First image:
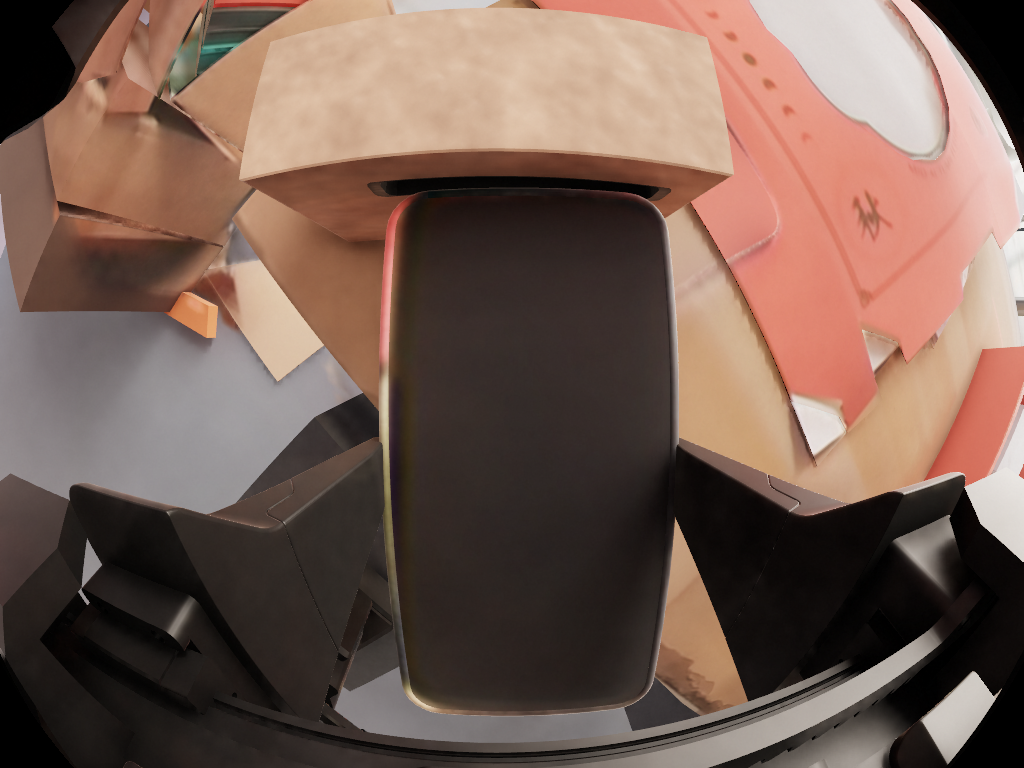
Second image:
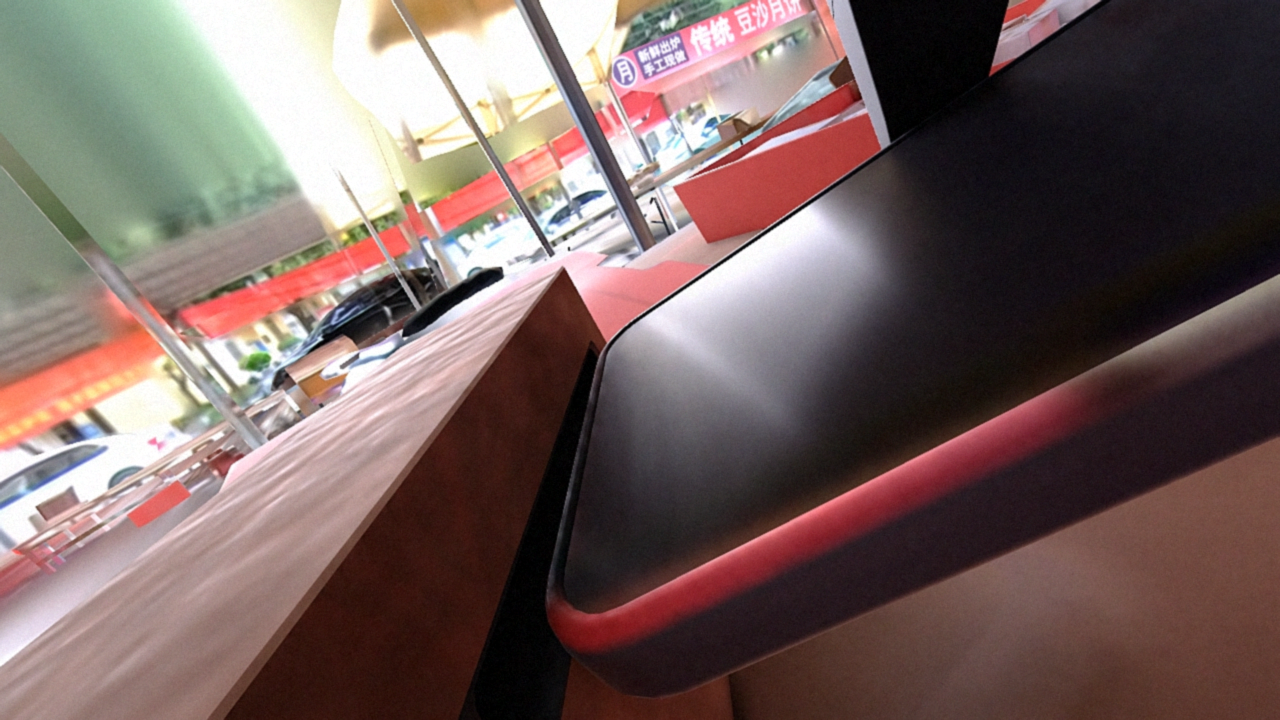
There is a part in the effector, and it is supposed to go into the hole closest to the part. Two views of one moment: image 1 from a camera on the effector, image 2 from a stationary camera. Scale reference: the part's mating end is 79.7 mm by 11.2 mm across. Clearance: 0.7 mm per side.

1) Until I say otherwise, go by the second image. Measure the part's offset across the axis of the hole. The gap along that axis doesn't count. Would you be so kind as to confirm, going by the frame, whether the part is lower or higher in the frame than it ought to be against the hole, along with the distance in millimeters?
Higher, 0.8 mm
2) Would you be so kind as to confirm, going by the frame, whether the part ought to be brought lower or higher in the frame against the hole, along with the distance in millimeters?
Lower, 0.8 mm
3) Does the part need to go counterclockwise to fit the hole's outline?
No
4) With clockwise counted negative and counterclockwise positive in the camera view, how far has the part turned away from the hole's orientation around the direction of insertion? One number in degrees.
+2°
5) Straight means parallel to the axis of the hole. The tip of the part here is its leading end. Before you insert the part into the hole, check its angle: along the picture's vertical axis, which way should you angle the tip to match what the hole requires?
Up
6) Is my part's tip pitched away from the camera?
Yes.
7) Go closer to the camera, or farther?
Closer.
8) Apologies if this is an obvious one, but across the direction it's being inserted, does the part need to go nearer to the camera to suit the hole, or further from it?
nearer
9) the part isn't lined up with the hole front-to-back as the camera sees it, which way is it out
back, away from the camera
